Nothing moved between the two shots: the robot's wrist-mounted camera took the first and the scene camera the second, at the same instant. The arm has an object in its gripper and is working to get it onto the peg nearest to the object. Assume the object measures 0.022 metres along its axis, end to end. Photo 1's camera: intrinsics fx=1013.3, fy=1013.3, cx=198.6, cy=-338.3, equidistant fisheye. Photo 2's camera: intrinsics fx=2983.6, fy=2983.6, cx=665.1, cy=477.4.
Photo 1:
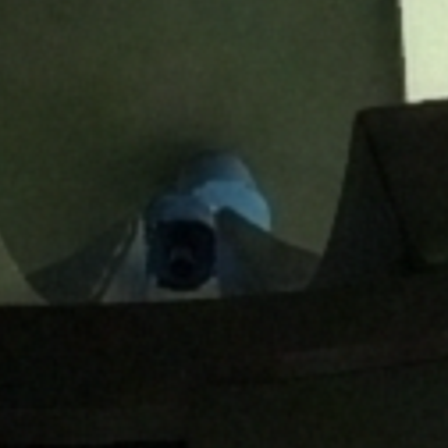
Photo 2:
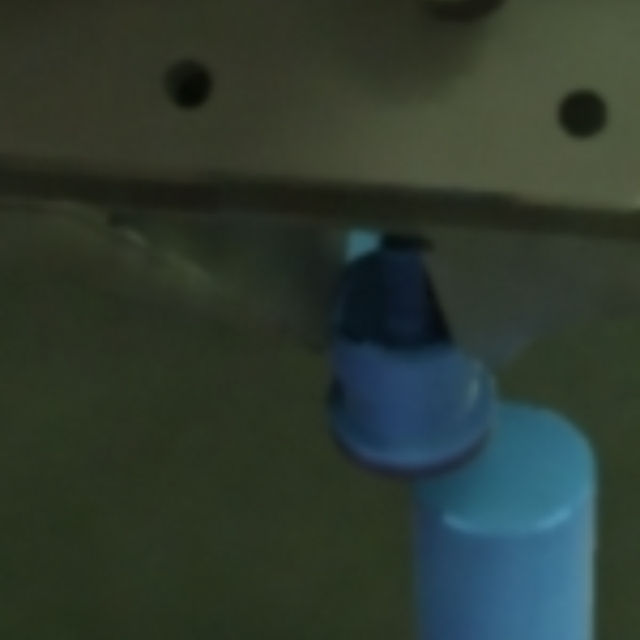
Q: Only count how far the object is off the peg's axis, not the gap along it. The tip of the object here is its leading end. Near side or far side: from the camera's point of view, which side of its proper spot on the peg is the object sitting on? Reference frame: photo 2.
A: Far side

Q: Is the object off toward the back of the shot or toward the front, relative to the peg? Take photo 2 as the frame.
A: Toward the back

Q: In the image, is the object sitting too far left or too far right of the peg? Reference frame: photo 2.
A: Left

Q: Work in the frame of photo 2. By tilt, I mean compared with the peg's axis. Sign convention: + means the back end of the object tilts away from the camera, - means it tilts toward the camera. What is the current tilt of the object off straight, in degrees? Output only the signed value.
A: -5
